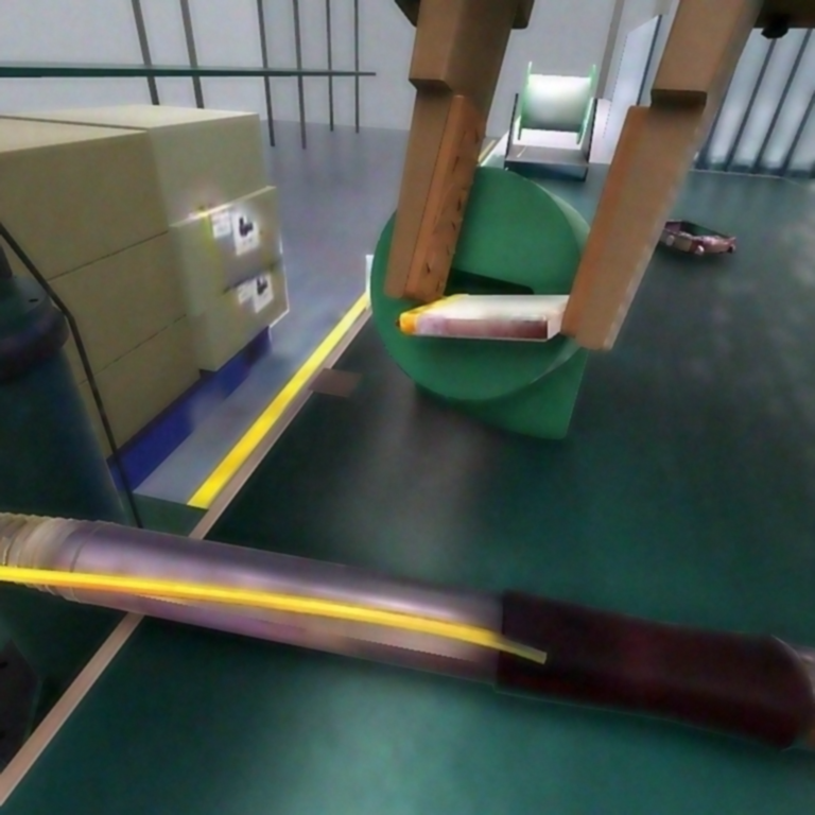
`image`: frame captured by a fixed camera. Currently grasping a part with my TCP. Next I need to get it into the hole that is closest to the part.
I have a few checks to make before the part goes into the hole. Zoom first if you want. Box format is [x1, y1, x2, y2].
[320, 100, 750, 530]
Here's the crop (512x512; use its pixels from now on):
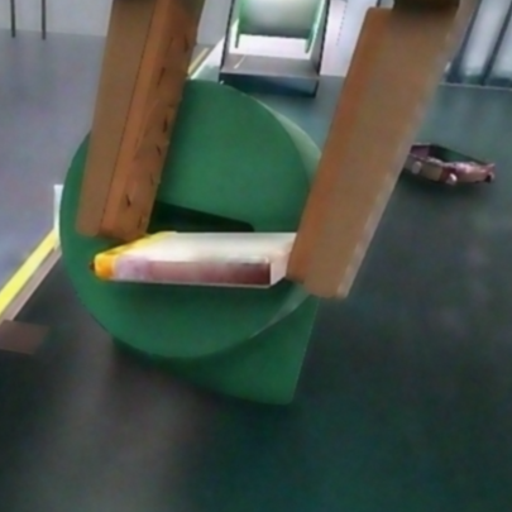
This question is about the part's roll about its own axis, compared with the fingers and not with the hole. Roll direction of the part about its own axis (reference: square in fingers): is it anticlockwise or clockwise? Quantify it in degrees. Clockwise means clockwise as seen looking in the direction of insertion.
13° anticlockwise
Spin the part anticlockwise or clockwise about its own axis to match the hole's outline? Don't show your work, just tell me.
Clockwise
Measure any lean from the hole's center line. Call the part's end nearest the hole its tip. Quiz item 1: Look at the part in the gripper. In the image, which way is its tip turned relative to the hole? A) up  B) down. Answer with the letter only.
A
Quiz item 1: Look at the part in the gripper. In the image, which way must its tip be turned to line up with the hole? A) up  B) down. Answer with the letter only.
B
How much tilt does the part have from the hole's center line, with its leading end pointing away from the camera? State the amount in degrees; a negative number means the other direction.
-3
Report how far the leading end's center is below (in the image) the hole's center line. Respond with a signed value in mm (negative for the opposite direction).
3.4
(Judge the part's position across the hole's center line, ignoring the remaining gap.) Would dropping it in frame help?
No
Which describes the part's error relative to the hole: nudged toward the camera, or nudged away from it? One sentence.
It's nudged toward the camera.
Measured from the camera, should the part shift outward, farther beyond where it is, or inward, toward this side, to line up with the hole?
Outward
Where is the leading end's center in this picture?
(232, 242)
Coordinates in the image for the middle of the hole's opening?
(170, 226)
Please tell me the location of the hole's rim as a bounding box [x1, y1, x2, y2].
[98, 189, 251, 265]
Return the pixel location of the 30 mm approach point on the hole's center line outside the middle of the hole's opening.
(83, 229)
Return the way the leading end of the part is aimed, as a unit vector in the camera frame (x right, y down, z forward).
[0.52, -0.40, 0.76]
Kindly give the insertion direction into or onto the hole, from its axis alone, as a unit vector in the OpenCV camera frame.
[0.49, -0.21, 0.85]
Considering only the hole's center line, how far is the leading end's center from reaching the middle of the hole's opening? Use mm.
2.4 mm
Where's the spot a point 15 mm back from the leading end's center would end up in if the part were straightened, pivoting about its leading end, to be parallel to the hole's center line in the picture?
(200, 246)
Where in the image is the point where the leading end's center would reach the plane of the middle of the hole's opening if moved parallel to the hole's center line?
(236, 241)
